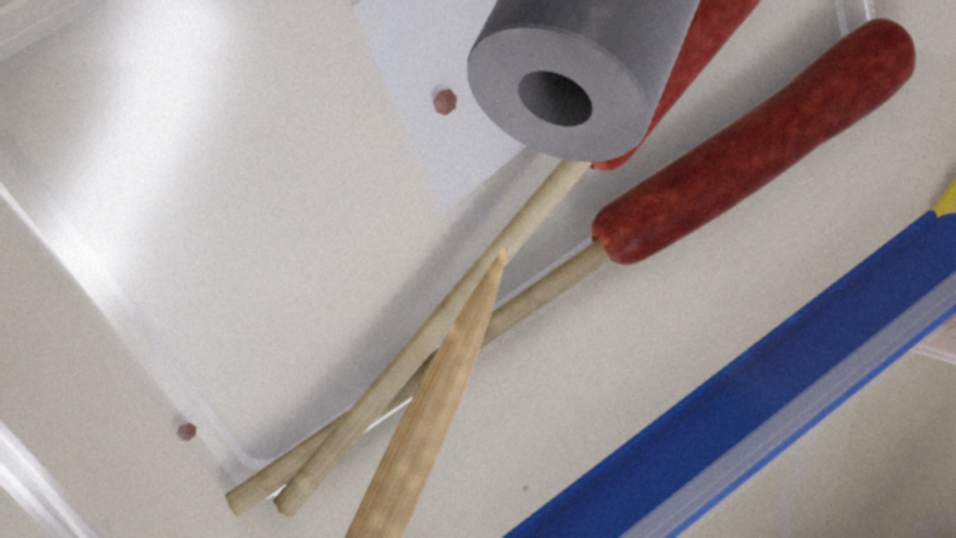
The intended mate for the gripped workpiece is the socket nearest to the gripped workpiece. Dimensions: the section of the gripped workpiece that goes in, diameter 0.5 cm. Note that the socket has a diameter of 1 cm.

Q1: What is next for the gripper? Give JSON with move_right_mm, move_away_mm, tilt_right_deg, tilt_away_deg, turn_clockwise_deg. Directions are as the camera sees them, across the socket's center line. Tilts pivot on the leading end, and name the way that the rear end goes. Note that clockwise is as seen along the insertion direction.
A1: {"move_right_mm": -2.2, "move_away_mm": 4.6, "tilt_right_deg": 0, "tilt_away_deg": 0, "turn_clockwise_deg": 0}
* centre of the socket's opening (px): (554, 99)
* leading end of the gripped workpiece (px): (507, 245)
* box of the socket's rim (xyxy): [517, 70, 592, 126]
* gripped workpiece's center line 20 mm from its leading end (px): (436, 399)
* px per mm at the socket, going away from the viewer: 4.9
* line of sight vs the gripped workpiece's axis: 61°
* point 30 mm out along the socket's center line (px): (464, 292)
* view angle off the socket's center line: 53°
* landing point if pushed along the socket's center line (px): (580, 85)
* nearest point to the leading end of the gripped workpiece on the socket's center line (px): (481, 254)
